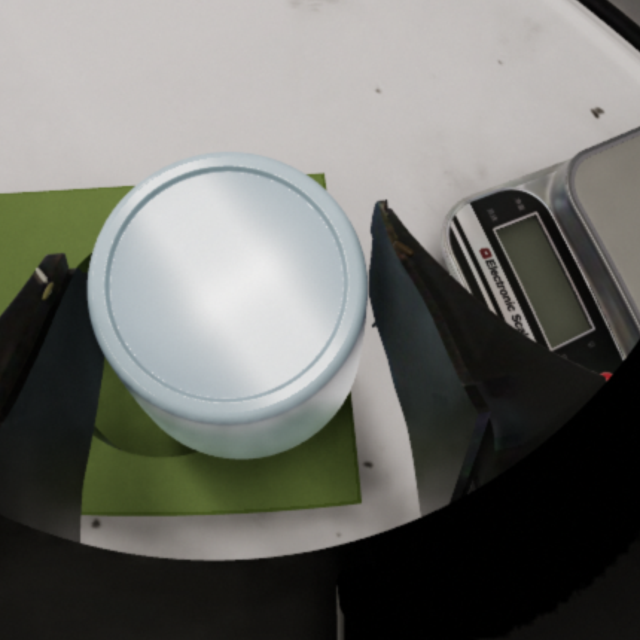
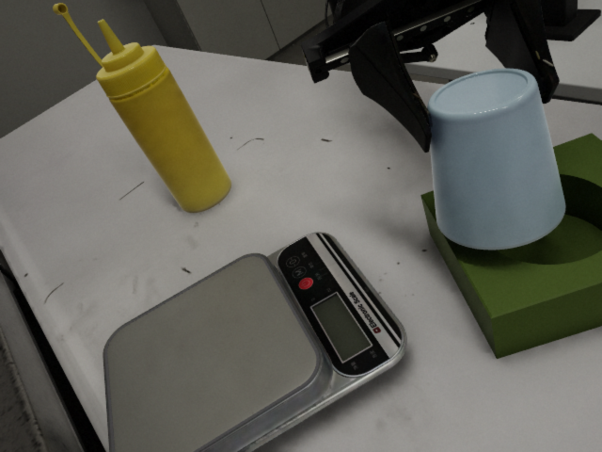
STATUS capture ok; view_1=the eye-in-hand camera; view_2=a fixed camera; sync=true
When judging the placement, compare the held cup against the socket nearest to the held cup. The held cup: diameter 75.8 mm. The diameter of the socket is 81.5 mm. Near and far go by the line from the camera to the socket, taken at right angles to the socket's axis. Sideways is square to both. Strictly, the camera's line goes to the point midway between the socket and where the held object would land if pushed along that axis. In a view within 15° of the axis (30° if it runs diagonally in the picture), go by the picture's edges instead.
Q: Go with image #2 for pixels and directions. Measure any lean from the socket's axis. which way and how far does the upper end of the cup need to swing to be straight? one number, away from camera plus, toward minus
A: -6°
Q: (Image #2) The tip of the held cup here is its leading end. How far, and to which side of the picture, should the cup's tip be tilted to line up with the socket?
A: 2° to the left
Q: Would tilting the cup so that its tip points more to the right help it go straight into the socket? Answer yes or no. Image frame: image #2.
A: no
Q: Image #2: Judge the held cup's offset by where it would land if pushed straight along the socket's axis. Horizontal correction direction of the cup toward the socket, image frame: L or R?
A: R
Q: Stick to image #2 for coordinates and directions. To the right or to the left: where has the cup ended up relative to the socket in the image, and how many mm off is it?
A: To the left, 27 mm
